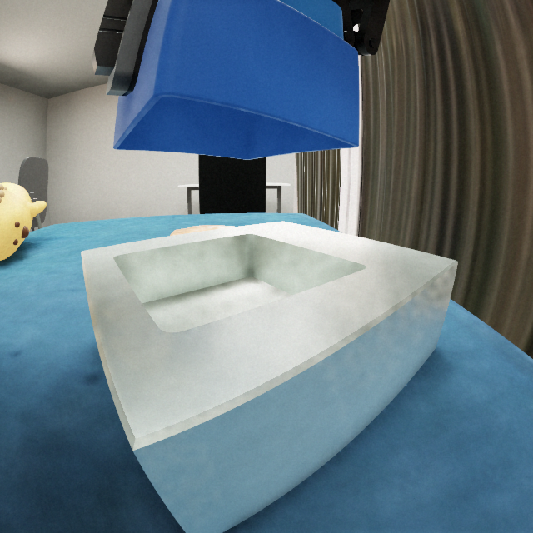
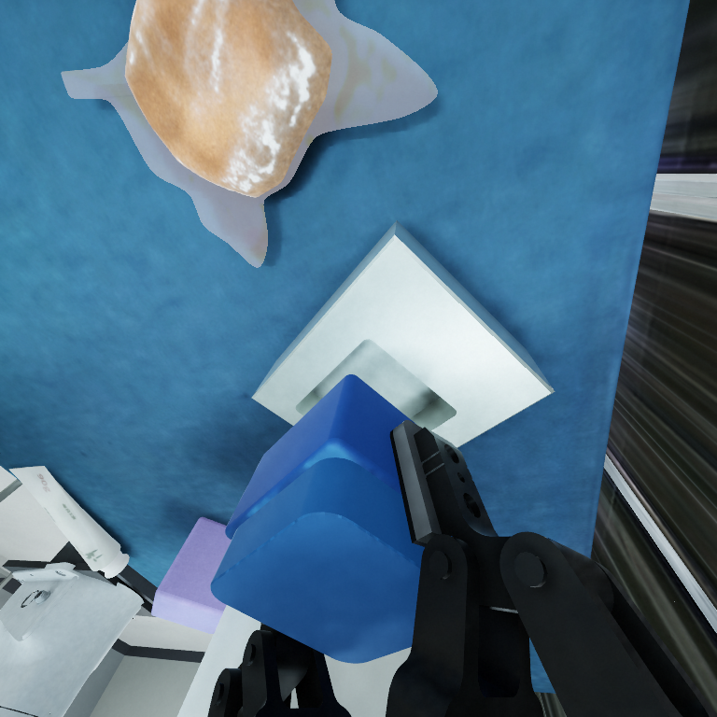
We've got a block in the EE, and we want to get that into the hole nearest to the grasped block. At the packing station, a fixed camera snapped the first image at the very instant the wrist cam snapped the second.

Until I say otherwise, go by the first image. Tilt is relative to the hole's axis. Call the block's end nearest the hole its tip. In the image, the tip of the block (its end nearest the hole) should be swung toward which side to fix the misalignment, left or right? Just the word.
right

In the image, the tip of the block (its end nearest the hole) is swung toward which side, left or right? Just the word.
left

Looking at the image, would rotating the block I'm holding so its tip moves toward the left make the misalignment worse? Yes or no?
Yes

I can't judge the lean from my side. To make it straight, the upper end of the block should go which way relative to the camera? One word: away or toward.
toward

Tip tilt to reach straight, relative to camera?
4° away from the camera.

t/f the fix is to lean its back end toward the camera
true

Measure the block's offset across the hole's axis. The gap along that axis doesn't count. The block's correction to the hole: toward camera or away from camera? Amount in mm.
Toward camera, 6.5 mm.

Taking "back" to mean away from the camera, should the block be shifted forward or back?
forward

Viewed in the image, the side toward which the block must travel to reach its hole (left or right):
Right
